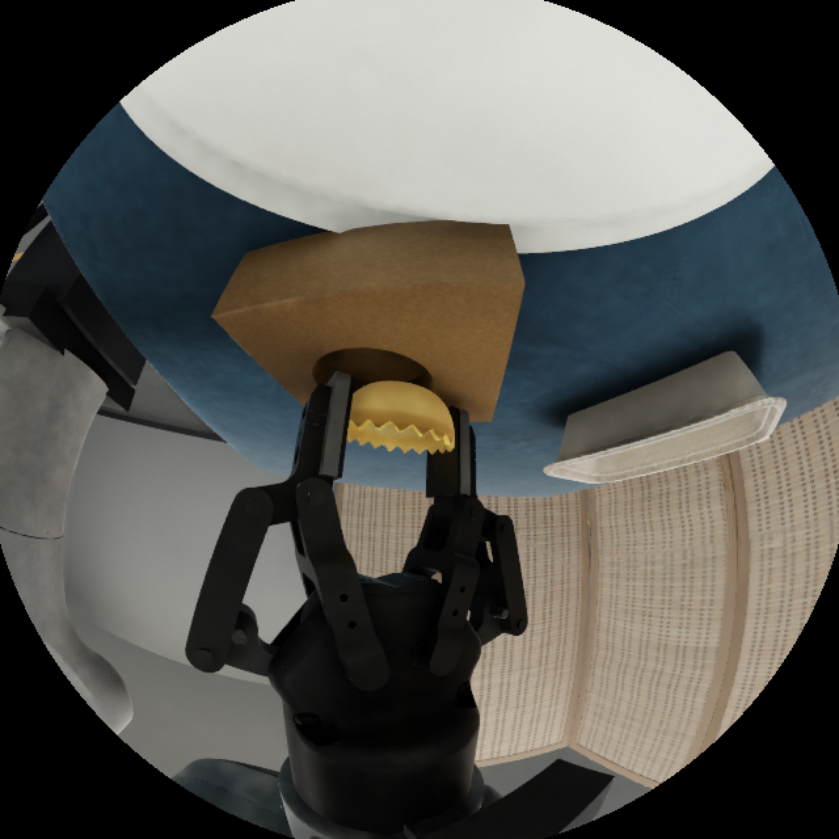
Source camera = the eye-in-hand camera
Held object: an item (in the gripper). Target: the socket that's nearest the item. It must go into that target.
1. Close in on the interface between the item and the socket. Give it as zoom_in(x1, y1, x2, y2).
zoom_in(300, 230, 570, 500)
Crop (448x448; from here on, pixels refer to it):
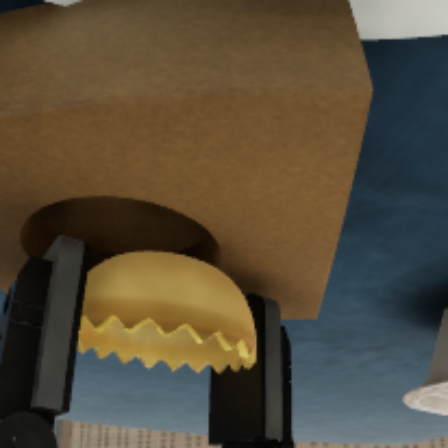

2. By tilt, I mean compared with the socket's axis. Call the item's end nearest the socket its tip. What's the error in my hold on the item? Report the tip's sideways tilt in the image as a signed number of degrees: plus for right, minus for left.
3°

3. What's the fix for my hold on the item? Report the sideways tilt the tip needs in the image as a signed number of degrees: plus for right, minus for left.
-3°

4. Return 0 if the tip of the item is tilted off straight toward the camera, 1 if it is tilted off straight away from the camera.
0

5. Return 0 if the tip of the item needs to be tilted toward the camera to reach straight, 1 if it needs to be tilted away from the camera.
1

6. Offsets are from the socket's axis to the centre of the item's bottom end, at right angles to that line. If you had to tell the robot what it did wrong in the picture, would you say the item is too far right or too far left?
I'd say it's too far right.

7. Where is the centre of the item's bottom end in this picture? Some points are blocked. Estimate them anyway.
(167, 269)

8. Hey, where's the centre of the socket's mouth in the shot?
(119, 253)

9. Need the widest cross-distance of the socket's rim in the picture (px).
202

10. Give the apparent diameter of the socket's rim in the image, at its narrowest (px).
95

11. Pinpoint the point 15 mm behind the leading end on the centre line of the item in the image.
(158, 328)

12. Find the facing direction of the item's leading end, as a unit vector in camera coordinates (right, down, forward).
[0.11, -0.96, 0.26]

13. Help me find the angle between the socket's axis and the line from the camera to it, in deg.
63

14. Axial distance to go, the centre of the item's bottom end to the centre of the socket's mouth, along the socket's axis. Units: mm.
2.1 mm

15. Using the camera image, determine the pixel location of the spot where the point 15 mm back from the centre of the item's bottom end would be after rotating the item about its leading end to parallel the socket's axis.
(162, 326)

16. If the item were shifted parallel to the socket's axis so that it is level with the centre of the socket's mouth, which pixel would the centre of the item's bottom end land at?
(167, 261)
